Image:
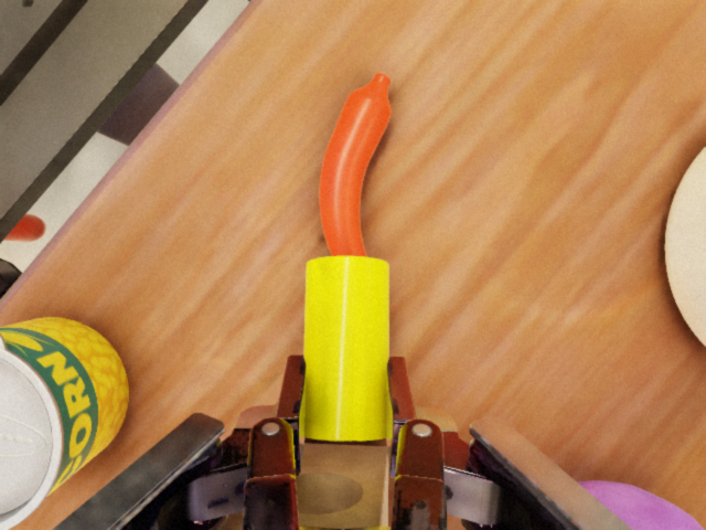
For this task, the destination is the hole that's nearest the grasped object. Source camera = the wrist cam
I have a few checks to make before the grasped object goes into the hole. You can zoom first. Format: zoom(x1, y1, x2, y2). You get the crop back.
zoom(150, 110, 570, 530)
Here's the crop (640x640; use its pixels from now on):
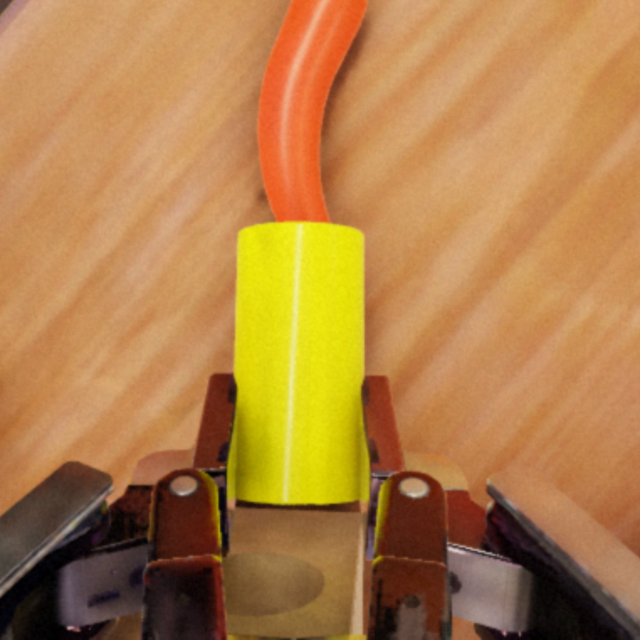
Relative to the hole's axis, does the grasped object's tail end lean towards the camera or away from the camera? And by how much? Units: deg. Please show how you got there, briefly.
If it were straight, the grasped object would be seen about 70° from end-on
It's seen about 83° from end-on
Its tail end leans 83 - 70 = 13° away from the camera, so its leading end points towards the camera
Final answer: away, 13°
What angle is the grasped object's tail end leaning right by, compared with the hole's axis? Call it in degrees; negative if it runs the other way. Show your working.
Leading end at [297, 495]
50 mm back along its center line: [300, 273]
If it were straight, that would be at [298, 271]
The difference has a component of 3.3 px right
At about 4.39 px/mm, that's 3.3 / 4.39 = 0.8 mm
Its tail end leans asin(0.8 / 50) = 1° that way, so its leading end points left
Final answer: 1
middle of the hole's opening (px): [256, 581]
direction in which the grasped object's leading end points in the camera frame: [-0.01, 0.98, -0.19]
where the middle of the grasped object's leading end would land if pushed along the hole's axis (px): [297, 582]
